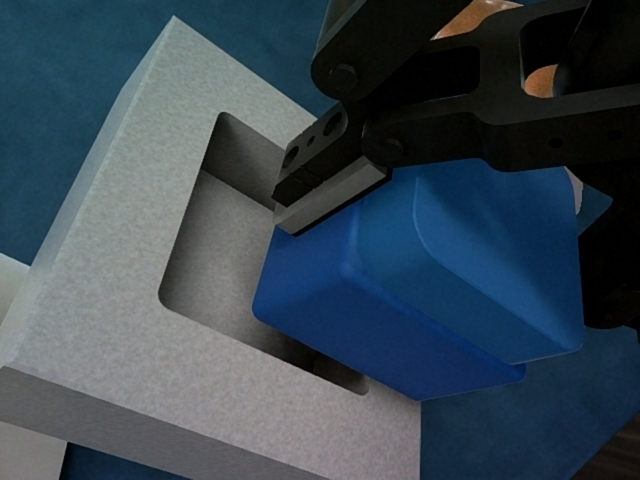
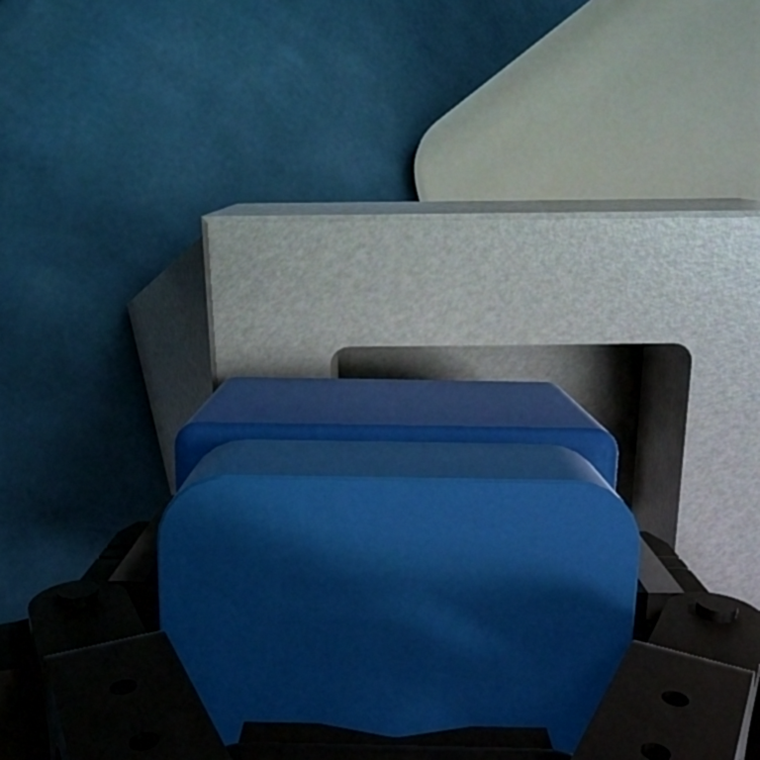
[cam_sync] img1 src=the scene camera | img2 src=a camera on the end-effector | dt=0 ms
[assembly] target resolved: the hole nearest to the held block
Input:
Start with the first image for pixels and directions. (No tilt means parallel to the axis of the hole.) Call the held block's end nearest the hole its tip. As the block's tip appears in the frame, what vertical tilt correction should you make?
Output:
Tip tilted down
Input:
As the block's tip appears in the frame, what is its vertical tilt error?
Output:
Tip tilted up
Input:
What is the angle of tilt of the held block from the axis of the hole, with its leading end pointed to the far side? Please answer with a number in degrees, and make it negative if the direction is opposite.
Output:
3
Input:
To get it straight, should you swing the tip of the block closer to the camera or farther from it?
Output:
closer
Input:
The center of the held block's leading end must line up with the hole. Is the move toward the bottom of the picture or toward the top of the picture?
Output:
up
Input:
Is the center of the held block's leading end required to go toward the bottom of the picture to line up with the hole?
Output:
no
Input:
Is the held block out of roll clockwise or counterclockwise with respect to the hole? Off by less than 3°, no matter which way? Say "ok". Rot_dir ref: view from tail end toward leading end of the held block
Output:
ok
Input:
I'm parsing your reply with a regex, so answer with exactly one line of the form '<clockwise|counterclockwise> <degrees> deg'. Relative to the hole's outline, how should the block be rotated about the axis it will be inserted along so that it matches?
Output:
counterclockwise 2 deg
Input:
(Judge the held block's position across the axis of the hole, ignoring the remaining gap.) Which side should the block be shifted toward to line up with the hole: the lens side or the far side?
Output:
the lens side
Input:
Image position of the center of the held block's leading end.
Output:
[360, 267]
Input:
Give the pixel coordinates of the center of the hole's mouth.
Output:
[292, 249]
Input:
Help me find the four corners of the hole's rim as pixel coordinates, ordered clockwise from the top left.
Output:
[220, 107], [382, 214], [368, 399], [154, 302]
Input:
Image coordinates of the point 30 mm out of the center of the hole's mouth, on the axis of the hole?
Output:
[362, 204]
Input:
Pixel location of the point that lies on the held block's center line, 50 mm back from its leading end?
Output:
[494, 205]
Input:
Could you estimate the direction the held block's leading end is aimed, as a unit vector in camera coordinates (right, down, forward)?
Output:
[-0.62, 0.34, 0.71]
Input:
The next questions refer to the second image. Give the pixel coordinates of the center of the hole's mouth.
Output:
[506, 513]
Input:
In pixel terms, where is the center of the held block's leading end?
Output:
[388, 542]
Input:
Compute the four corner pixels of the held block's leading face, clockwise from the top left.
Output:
[218, 376], [565, 381], [545, 696], [224, 692]
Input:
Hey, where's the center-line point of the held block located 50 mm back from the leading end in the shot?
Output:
[395, 683]
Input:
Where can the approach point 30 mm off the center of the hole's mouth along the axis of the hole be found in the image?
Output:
[533, 589]
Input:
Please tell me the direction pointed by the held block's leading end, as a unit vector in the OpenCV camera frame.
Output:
[-0.01, -0.19, 0.98]
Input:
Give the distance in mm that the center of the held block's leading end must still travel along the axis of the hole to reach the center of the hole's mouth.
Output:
3 mm
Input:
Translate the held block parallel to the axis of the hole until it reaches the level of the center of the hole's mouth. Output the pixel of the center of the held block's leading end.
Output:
[388, 534]
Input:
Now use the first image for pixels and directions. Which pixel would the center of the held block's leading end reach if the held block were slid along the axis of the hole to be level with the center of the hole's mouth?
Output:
[352, 271]
